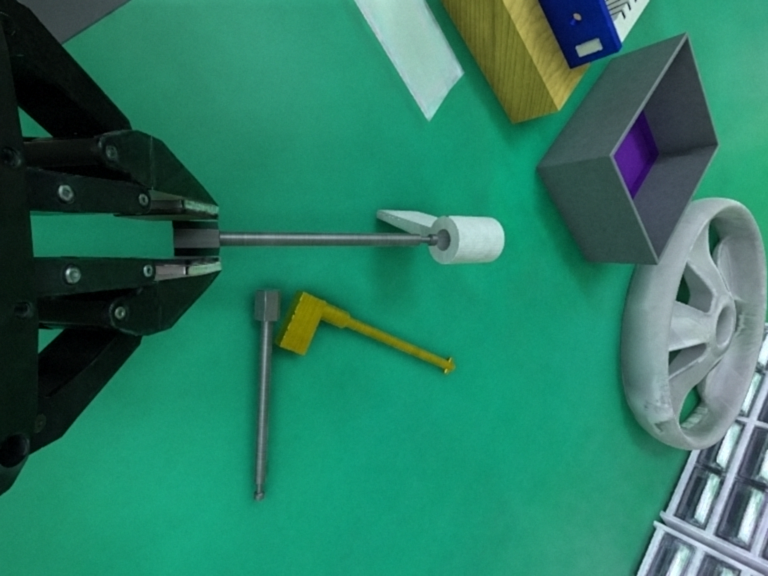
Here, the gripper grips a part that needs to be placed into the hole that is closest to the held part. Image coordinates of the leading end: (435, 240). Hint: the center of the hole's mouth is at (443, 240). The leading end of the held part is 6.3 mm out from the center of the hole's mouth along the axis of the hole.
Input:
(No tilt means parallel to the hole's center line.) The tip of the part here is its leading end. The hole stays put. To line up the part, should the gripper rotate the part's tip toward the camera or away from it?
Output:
Rotate the tip 7.1° away from the camera.
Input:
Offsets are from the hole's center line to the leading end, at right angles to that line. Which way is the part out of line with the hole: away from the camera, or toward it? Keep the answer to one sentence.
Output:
It is out of line toward the camera.
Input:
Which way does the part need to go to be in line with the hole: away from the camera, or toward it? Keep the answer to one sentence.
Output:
It needs to go away from the camera.
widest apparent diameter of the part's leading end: 12 px
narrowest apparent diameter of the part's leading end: 7 px
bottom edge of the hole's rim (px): (442, 251)
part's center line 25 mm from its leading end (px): (391, 239)
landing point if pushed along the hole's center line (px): (445, 240)
